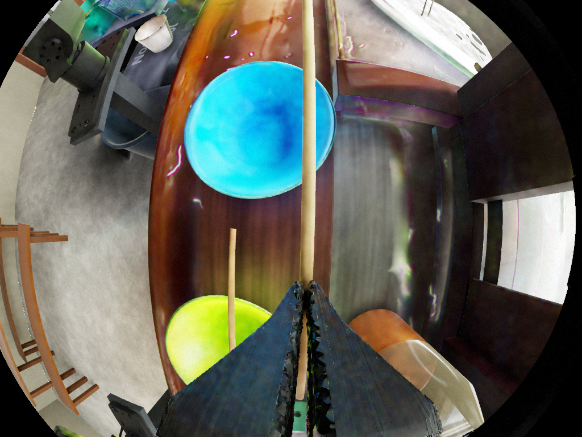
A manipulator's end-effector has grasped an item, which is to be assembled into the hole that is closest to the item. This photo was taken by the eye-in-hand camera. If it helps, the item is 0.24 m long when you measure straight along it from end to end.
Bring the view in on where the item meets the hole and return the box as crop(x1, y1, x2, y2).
crop(250, 337, 350, 437)
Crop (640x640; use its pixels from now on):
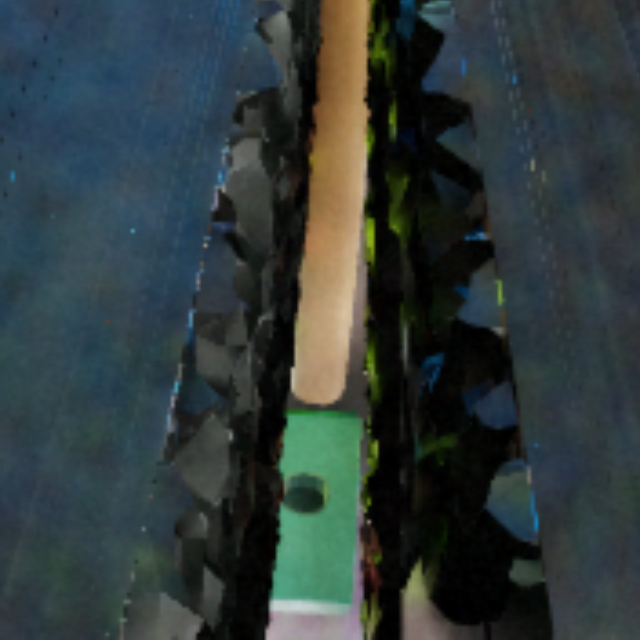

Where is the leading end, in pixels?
x=318, y=382

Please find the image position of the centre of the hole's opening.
x=305, y=493

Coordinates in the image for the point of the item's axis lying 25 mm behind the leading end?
x=324, y=288

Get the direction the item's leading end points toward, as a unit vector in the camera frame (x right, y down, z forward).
[0.00, 0.95, 0.30]

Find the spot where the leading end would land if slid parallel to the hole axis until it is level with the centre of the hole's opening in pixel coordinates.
x=297, y=508

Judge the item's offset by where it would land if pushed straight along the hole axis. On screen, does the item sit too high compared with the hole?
No

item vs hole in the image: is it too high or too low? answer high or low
low

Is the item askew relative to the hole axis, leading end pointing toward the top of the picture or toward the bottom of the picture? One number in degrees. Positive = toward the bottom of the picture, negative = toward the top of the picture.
8.6
